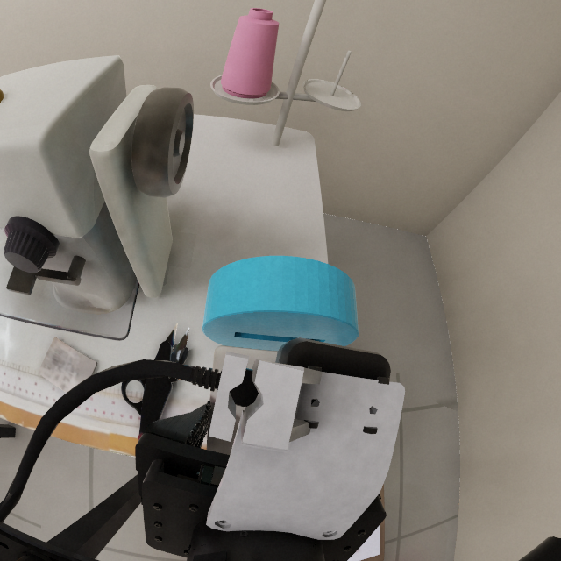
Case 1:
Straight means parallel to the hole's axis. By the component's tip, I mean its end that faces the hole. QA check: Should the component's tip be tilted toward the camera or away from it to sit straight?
The tip should be tilted 10° away from the camera.

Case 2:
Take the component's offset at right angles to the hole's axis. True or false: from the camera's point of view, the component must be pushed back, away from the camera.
True

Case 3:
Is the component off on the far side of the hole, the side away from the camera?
No

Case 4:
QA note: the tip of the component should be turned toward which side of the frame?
Left

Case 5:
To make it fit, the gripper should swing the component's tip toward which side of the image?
Left

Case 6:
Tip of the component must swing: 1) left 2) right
1

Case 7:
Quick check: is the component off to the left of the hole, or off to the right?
It's off to the left.

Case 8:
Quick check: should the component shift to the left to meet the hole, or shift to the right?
It should shift to the right.
